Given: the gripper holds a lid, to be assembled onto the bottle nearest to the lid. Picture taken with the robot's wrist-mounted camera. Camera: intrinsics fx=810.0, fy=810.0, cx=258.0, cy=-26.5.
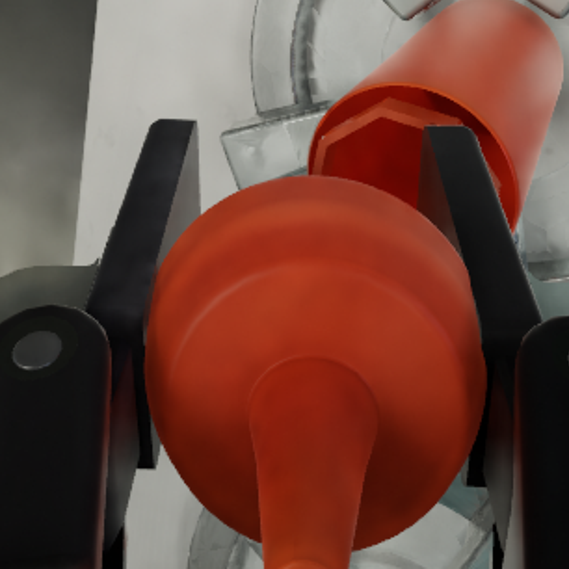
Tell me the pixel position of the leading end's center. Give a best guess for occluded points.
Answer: [313, 337]
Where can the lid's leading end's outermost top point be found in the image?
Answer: [314, 172]
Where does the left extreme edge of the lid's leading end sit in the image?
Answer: [145, 331]
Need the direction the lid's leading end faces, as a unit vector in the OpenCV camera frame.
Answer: [0.05, -0.06, 1.00]
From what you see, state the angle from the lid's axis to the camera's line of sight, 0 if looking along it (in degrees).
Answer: 27.5°
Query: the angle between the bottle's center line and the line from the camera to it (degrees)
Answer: 24.2°
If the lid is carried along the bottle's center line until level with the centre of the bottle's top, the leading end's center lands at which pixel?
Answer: [398, 204]
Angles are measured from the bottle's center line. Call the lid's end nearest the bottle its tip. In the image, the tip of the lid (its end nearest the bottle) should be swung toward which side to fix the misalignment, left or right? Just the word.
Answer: right
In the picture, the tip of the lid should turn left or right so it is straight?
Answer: right
